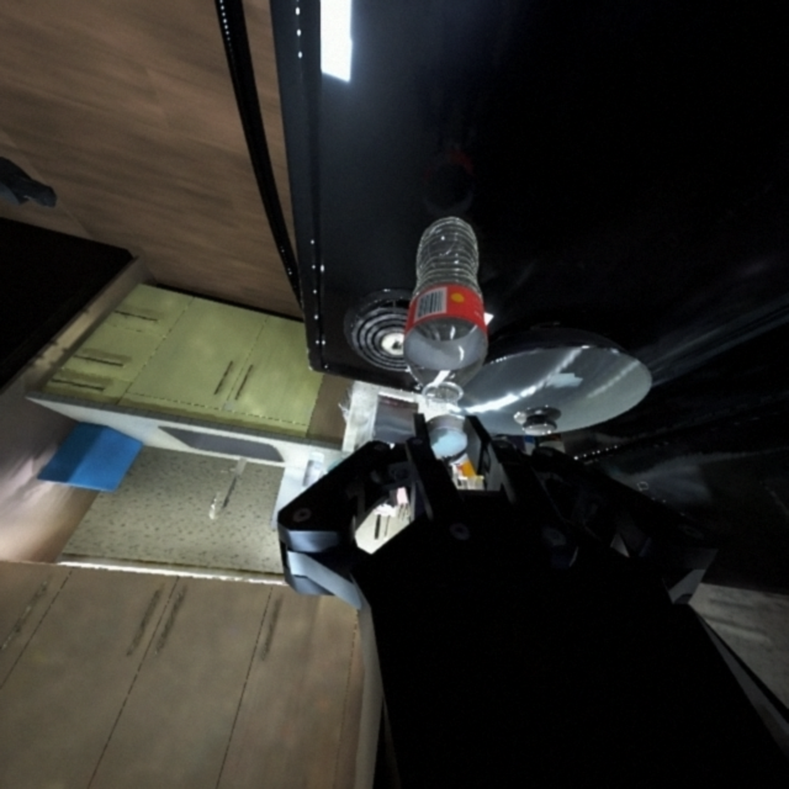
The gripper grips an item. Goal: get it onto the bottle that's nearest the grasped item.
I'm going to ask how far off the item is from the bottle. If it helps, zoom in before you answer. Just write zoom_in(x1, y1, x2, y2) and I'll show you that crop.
zoom_in(380, 370, 510, 500)
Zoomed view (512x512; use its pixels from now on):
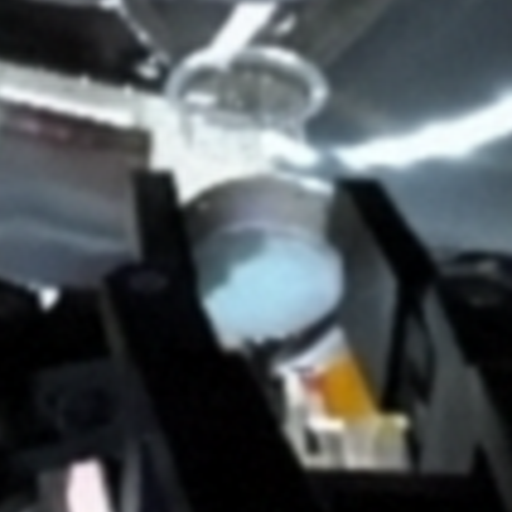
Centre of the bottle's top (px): (242, 142)
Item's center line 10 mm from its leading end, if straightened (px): (250, 293)
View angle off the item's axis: 47 deg

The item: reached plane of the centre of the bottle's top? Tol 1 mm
No

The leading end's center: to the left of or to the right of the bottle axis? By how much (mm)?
2 mm right

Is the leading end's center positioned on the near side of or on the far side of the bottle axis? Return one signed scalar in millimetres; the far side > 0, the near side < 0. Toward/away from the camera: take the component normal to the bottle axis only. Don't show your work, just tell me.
-2
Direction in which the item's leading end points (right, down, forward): [0.02, -0.63, 0.78]

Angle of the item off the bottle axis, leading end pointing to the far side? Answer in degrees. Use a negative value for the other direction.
+21

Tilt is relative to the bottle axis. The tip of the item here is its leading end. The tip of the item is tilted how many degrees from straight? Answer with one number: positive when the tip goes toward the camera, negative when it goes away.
-21°

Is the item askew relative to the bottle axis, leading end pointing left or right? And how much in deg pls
8 deg left
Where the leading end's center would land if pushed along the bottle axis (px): (252, 135)
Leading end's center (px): (250, 235)
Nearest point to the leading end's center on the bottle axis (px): (240, 240)
